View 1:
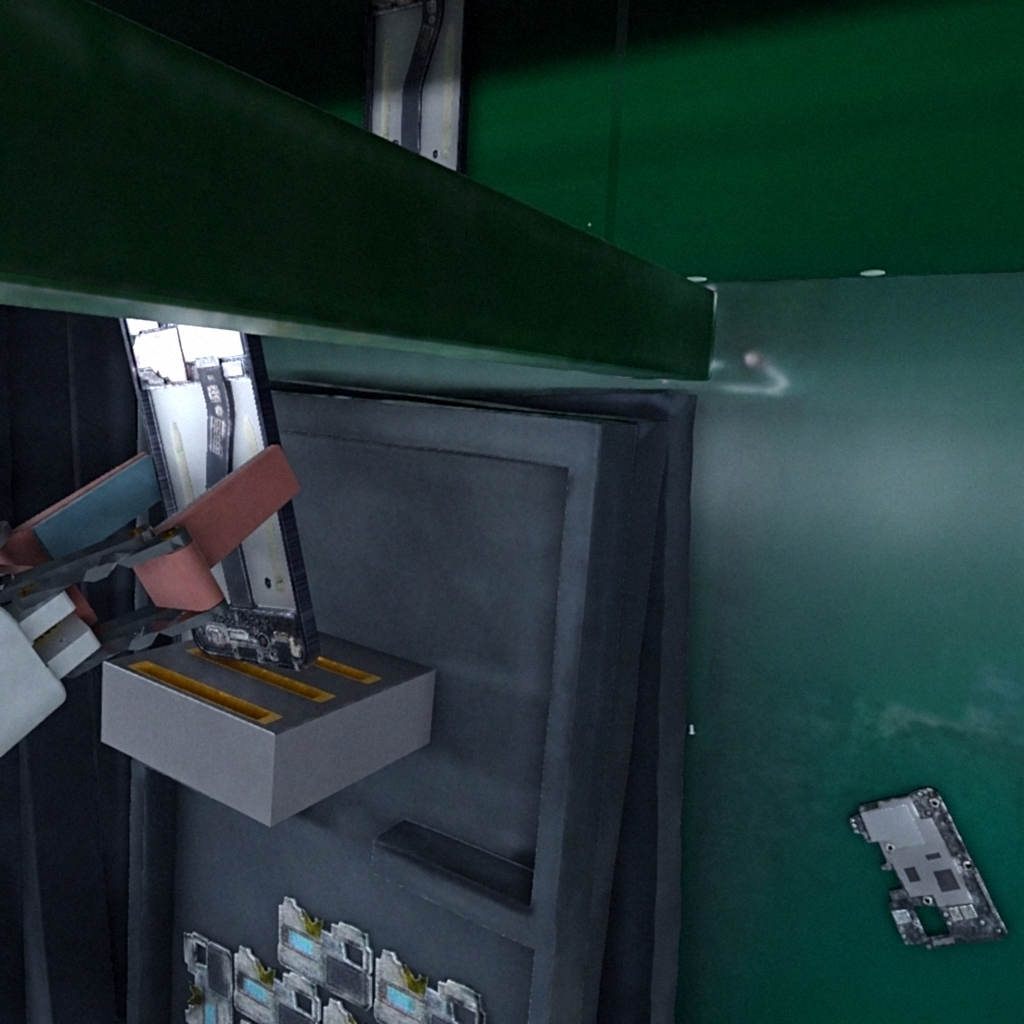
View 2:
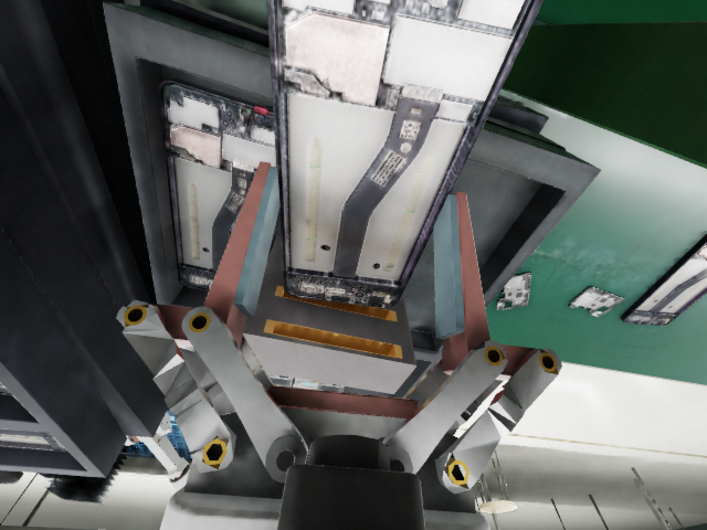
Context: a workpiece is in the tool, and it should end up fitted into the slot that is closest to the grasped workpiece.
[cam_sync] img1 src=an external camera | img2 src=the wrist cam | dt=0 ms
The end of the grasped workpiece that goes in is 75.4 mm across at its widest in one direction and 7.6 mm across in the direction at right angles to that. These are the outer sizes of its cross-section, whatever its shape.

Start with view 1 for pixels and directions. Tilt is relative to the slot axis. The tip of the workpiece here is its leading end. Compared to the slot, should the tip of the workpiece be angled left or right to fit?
Left.
